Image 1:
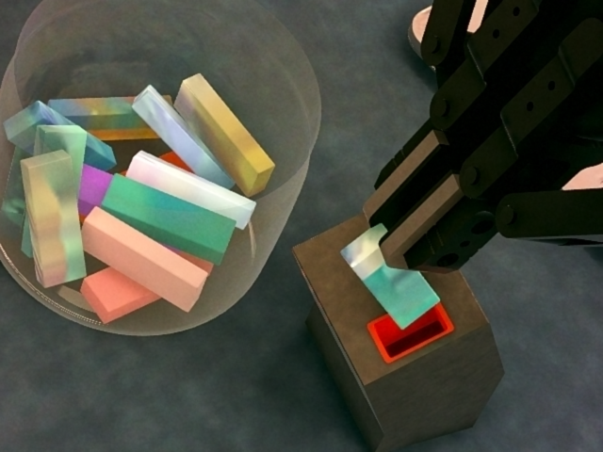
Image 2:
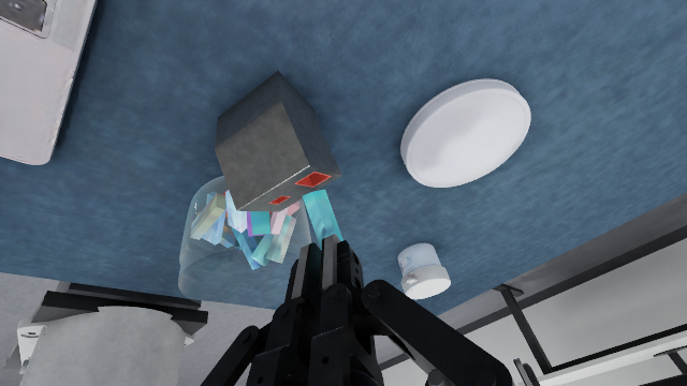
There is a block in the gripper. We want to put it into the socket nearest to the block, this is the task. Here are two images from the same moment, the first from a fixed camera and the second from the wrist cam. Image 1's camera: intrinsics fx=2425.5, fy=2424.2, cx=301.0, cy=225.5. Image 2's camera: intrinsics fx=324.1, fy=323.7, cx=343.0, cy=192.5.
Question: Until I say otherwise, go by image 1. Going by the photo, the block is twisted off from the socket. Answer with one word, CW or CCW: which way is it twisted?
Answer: CCW
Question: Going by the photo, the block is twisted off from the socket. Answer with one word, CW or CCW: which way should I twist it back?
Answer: CW
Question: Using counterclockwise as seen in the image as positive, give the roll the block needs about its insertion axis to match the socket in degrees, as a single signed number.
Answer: -8
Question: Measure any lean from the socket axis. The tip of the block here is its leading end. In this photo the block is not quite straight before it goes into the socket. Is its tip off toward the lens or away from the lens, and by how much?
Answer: Toward the lens, 7°
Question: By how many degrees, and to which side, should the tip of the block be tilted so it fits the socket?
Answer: 10° to the left
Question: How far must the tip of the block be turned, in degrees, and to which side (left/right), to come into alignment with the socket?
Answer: 10 degrees, left
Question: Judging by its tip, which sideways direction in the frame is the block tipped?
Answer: Right
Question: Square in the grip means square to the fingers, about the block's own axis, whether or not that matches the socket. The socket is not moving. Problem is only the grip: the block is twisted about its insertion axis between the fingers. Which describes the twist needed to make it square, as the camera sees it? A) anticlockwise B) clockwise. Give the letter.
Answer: B
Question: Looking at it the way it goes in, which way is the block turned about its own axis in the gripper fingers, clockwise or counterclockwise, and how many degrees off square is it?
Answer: 14° counterclockwise
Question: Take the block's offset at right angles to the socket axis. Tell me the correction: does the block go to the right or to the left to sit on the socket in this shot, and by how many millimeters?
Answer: To the left, 3.5 millimeters
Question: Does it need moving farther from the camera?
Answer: No.
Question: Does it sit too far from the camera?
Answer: Yes.
